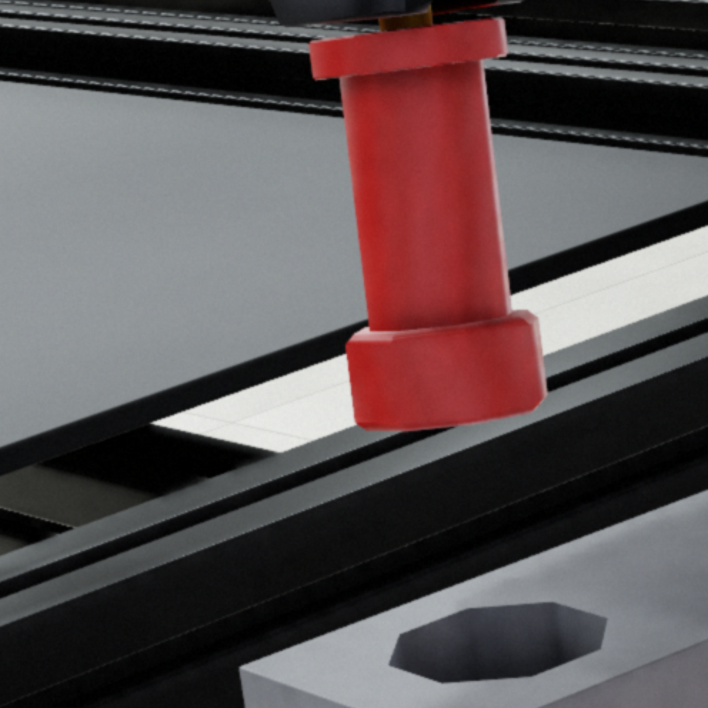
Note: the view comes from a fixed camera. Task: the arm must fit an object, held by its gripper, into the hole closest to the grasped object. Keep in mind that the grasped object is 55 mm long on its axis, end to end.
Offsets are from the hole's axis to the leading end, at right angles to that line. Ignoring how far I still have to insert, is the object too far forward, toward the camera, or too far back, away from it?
It's too far back.

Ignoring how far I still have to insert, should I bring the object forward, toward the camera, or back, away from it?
I should bring it forward.

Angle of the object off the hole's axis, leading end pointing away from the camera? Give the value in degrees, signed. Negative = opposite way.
-11
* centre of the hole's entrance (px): x=498, y=641
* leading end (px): x=452, y=418
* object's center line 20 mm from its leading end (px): x=429, y=224
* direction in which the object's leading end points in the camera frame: [0.12, 0.99, 0.11]
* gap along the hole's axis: 20.4 mm
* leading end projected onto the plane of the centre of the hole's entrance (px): x=477, y=604
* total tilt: 11 degrees
